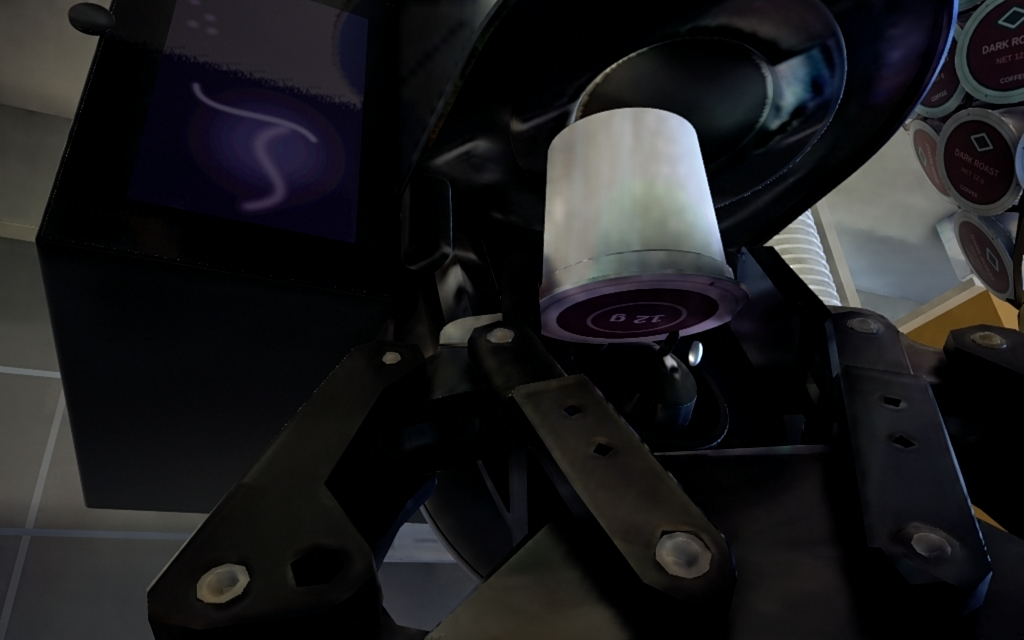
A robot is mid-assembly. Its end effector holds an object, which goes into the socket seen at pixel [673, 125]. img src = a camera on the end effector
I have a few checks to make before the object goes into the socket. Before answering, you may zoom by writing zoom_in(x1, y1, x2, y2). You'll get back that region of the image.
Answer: zoom_in(410, 0, 940, 530)
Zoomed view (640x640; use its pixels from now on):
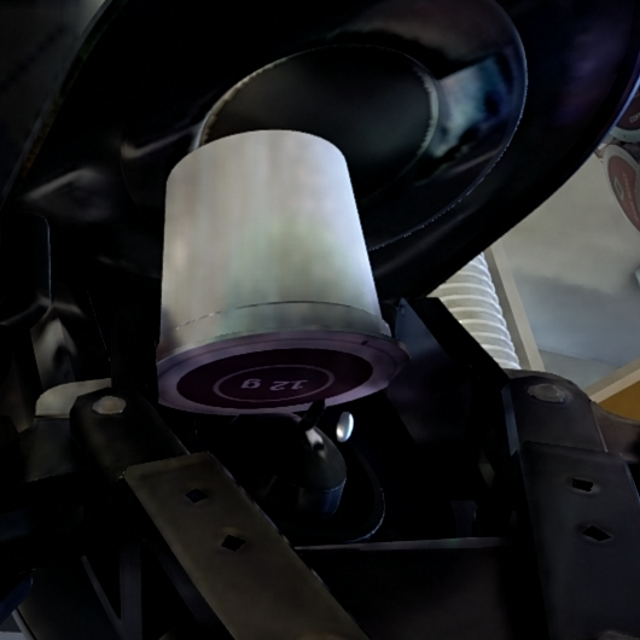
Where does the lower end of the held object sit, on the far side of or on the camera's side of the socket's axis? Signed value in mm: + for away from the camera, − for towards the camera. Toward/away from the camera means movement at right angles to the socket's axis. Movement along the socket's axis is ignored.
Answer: -6.0
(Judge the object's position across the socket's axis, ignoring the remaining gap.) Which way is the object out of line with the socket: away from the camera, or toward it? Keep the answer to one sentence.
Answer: It is out of line toward the camera.
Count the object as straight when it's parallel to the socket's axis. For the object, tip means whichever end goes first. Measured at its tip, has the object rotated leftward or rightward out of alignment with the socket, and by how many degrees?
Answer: Rightward, 5°
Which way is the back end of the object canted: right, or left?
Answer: It's canted left.
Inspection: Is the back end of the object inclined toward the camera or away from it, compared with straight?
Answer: The back end is inclined 11° away from the camera.
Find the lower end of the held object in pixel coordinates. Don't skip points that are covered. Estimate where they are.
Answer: [254, 178]
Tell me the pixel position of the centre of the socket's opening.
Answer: [318, 151]
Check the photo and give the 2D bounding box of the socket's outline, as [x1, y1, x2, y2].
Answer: [191, 47, 450, 232]
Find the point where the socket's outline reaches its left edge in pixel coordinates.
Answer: [194, 183]
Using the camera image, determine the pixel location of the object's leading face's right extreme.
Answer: [346, 162]
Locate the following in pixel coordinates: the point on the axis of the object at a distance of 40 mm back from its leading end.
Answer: [271, 360]
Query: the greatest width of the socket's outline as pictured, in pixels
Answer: 266 px
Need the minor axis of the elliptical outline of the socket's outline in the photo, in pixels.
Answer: 175 px
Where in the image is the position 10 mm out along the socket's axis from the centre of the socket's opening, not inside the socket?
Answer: [326, 186]
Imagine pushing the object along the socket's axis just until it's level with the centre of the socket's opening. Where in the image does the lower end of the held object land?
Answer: [249, 149]
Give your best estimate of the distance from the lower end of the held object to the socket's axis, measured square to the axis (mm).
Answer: 15.1 mm
